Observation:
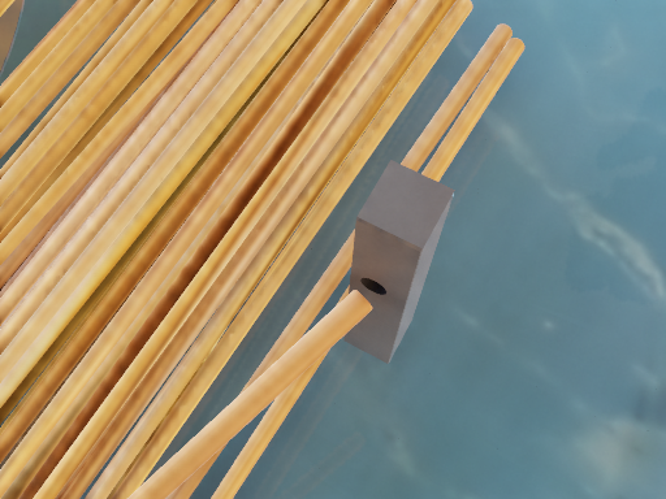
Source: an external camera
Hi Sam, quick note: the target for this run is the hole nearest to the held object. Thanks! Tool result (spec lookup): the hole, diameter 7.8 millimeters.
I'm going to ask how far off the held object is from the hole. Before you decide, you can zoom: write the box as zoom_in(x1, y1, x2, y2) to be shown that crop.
zoom_in(290, 260, 430, 400)
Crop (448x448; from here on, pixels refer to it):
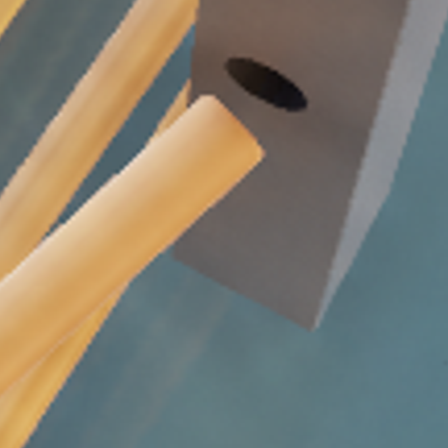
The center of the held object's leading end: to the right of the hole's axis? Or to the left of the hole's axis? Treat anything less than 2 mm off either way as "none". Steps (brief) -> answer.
Leading end at (236,123), hole at (266,84)
Gap along the axis ≈ 4.1 mm
Pushed straight in, it lands at (259,84)
Its miss has a component of 6.5 px to the left
Scale that way ≈ 11.92 px/mm
Offset = 6.5 / 11.92 = 0.5 mm
So: none
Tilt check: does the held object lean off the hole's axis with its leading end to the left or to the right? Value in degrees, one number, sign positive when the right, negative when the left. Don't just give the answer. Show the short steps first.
Leading end at (236,123)
20 mm back along its center line: (59,286)
If it were straight, that would be at (121,327)
The difference has a component of 75.2 px to the left
At about 12.23 px/mm, that's 75.2 / 12.23 = 6.1 mm
Its tail end leans asin(6.1 / 20) = 18° that way, so its leading end points to the right
So: 18
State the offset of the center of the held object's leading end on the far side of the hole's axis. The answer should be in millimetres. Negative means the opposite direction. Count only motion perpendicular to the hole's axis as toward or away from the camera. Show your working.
Leading end at (236,123), hole at (266,84)
Gap along the axis ≈ 4.1 mm
Pushed straight in, it lands at (259,84)
Its miss has a component of 3.1 px further from the camera
Scale that way ≈ 4.2 px/mm
Offset = 3.1 / 4.2 = 0.7 mm
So: 0.7
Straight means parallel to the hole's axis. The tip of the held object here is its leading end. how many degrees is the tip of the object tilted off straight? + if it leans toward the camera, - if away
+14°
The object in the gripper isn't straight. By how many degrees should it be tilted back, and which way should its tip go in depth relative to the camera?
14°, tip away from the camera
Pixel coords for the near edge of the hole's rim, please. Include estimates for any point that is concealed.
(274,69)
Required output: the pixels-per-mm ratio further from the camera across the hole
4.2
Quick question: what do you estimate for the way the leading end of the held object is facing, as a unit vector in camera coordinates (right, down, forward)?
[0.74, -0.67, 0.10]
